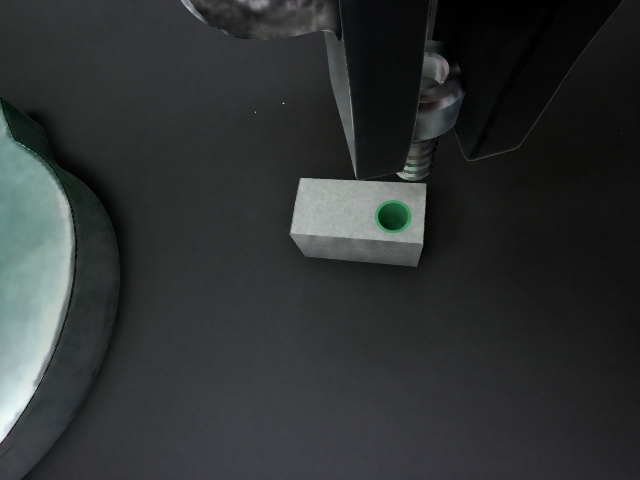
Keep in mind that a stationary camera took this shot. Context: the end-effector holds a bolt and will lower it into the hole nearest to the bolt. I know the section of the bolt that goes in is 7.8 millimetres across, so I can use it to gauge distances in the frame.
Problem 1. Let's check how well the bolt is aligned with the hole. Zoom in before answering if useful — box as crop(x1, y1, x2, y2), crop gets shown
crop(270, 30, 540, 300)
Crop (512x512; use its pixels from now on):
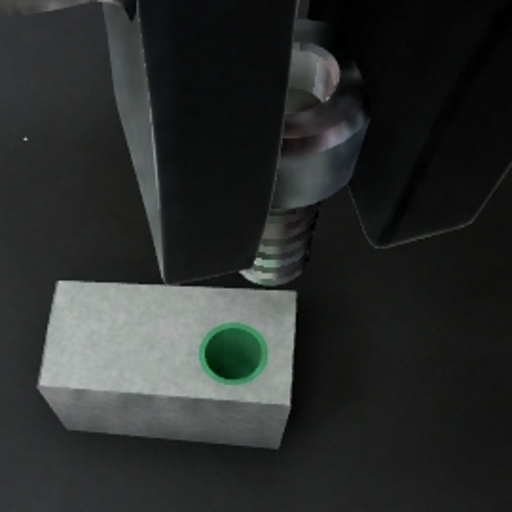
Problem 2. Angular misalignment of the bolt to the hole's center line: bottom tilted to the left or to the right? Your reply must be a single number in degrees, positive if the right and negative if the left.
0.4
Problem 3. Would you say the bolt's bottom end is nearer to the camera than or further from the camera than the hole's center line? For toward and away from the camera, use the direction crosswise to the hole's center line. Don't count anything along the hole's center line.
Nearer
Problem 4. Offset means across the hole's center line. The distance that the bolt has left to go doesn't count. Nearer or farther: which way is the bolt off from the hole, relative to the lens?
Nearer
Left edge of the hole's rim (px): (204, 351)
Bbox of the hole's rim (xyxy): [204, 327, 262, 379]
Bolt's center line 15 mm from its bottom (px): (282, 159)
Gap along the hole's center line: 31 mm
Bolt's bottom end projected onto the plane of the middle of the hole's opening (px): (256, 365)
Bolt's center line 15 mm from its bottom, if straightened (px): (283, 159)
